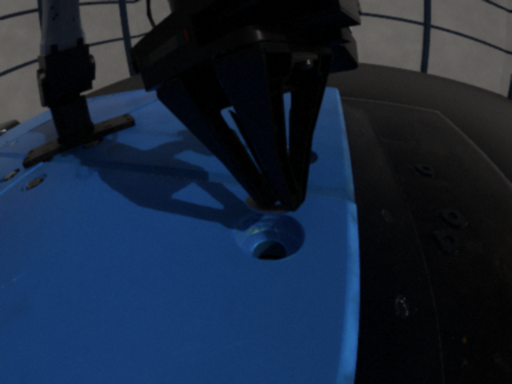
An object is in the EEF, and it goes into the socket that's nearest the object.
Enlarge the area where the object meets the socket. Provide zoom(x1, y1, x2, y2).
zoom(200, 150, 340, 290)
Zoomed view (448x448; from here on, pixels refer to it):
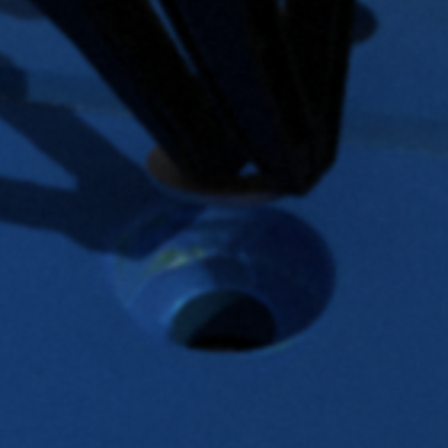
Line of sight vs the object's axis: 65°
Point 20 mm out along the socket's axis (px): (226, 181)
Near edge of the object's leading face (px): (232, 207)
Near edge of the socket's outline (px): (223, 352)
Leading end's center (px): (233, 167)
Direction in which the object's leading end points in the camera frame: [0.06, 0.93, 0.37]
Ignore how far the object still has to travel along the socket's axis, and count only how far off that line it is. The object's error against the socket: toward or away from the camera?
Away
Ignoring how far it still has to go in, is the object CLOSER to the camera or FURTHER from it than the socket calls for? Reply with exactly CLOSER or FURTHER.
FURTHER
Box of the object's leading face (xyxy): [146, 135, 319, 207]
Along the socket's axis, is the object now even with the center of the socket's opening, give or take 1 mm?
No
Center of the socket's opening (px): (225, 267)
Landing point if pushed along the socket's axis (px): (231, 246)
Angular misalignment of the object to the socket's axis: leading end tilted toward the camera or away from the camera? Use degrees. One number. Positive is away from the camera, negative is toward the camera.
-12
